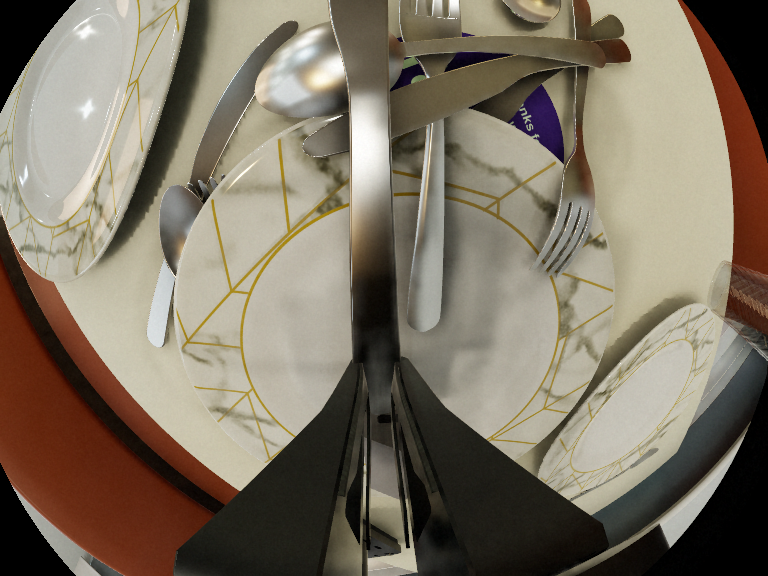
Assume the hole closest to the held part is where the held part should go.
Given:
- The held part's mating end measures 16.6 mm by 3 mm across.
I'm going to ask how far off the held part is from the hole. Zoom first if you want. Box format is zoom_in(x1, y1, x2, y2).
zoom_in(260, 240, 470, 450)
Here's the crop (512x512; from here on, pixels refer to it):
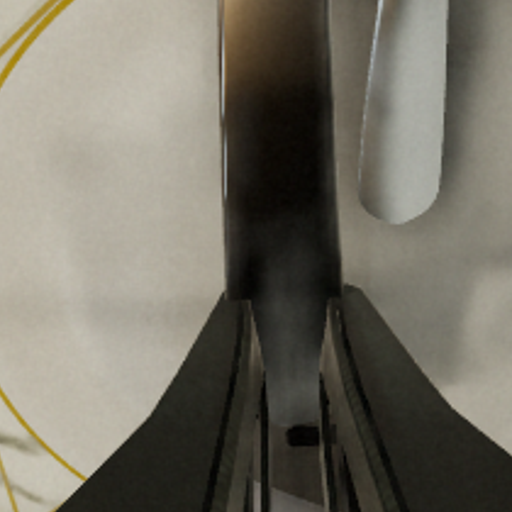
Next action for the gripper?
Tilt the held part's rear end 3° further from the camera, pivoting on its leading end. Shift the held part 0.80 cm to the right and 0.35 cm further from the camera. Then push it straight in.
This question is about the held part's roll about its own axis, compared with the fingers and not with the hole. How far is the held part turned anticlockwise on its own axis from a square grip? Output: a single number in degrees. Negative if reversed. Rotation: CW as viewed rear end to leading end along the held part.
-1
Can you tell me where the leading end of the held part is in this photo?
(290, 418)
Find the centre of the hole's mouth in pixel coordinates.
(341, 433)
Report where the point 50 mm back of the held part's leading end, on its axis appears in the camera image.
(275, 128)
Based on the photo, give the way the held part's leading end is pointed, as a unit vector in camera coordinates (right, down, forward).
[0.03, 0.91, 0.42]
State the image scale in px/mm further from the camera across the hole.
4.3
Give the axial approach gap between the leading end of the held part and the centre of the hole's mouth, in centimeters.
0.78 cm
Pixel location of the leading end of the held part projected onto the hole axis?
(341, 401)
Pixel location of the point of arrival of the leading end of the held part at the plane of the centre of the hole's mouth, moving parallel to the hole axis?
(292, 450)
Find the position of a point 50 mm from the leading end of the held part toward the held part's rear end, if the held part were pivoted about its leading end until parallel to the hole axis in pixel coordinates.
(273, 121)
